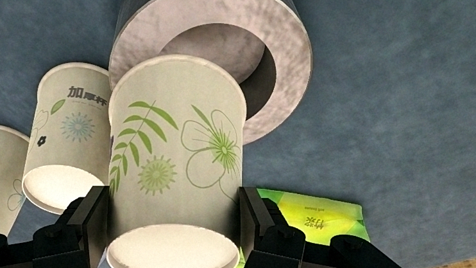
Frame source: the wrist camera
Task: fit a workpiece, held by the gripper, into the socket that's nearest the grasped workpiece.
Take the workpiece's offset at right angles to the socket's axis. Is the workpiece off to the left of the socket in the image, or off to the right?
It's off to the left.

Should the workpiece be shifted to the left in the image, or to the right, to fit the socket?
It should be shifted to the right.

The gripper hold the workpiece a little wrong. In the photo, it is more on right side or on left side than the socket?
Left side
